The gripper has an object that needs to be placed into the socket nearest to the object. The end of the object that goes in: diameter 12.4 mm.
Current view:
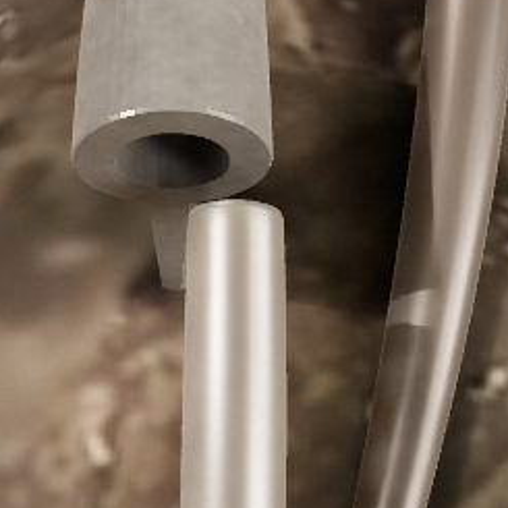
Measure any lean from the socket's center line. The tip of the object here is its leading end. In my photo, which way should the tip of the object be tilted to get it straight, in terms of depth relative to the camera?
Away from the camera
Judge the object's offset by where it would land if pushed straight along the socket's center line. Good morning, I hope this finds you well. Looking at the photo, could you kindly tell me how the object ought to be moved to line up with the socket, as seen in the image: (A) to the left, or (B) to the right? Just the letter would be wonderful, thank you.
A
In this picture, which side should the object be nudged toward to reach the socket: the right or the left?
It should be nudged toward the left.
